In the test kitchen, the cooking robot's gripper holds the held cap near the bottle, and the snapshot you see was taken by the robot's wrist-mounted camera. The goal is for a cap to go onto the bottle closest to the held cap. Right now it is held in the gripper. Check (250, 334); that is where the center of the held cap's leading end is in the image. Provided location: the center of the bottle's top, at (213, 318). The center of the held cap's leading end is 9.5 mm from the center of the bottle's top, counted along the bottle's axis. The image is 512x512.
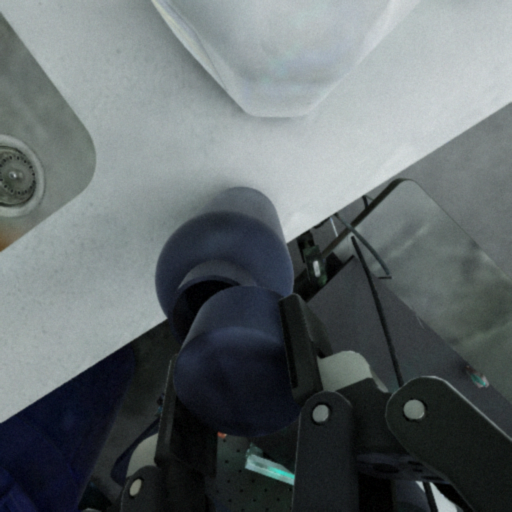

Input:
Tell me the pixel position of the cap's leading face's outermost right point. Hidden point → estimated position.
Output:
(306, 346)

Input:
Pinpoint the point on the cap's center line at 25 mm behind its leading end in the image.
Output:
(241, 382)

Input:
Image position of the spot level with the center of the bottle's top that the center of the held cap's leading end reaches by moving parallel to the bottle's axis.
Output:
(251, 323)

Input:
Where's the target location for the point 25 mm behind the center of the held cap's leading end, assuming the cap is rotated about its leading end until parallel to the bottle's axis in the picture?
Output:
(248, 373)

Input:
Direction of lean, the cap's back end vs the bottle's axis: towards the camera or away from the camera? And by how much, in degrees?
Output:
away, 8°

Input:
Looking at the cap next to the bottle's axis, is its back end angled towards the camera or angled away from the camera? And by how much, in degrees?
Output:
away, 8°

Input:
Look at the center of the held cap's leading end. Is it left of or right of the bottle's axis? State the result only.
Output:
right

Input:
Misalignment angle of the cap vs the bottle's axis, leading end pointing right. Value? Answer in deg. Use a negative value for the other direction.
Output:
3

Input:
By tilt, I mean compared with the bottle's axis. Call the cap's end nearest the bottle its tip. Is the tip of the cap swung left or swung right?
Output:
It's swung right.
